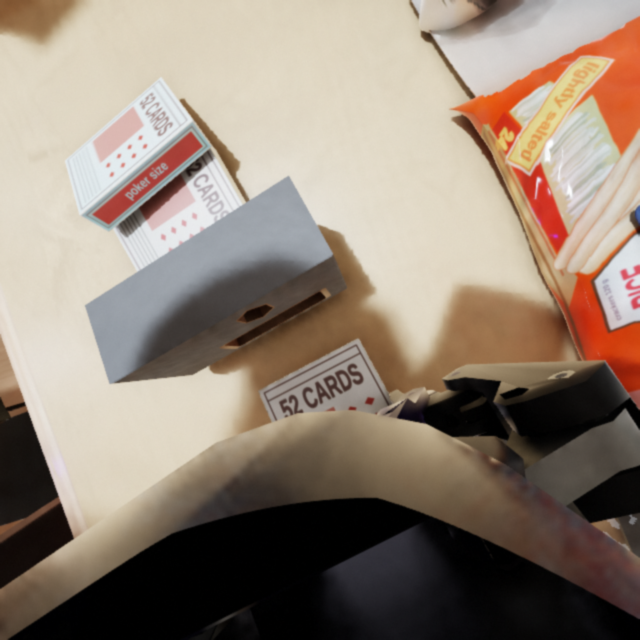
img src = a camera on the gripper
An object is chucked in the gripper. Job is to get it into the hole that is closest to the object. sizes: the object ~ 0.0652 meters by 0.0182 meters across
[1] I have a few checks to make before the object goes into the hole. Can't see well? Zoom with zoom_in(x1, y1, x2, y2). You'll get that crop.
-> zoom_in(120, 220, 350, 450)
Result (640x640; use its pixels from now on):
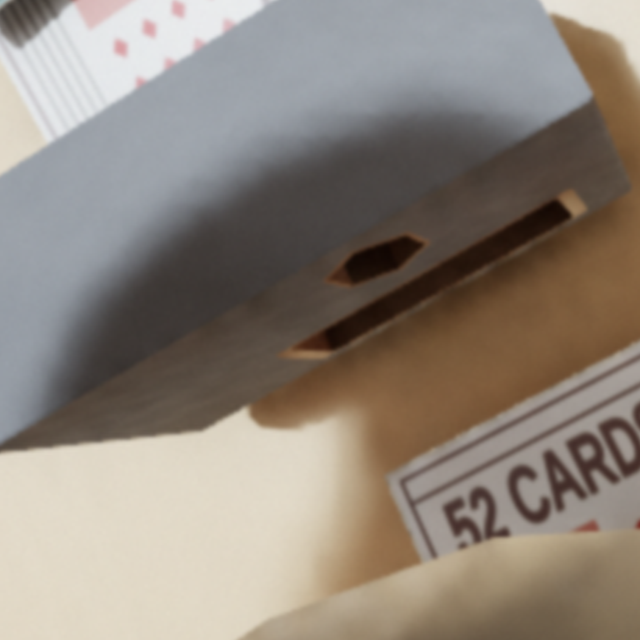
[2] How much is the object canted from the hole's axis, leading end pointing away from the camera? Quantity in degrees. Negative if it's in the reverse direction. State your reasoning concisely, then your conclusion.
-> If it were straight, the object would be seen about 85° from end-on
It's seen about 86° from end-on
Its rear end leans 86 - 85 = 1° farther from the camera, so its leading end points closer to the camera
Final answer: -1
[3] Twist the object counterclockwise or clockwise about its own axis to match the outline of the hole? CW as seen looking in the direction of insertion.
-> Counterclockwise
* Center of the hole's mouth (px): (436, 281)
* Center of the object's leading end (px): (528, 402)
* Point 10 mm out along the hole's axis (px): (455, 320)
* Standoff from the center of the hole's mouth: 32.7 mm
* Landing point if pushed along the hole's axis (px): (464, 271)
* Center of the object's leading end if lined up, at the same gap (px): (500, 415)
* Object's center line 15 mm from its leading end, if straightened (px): (559, 466)
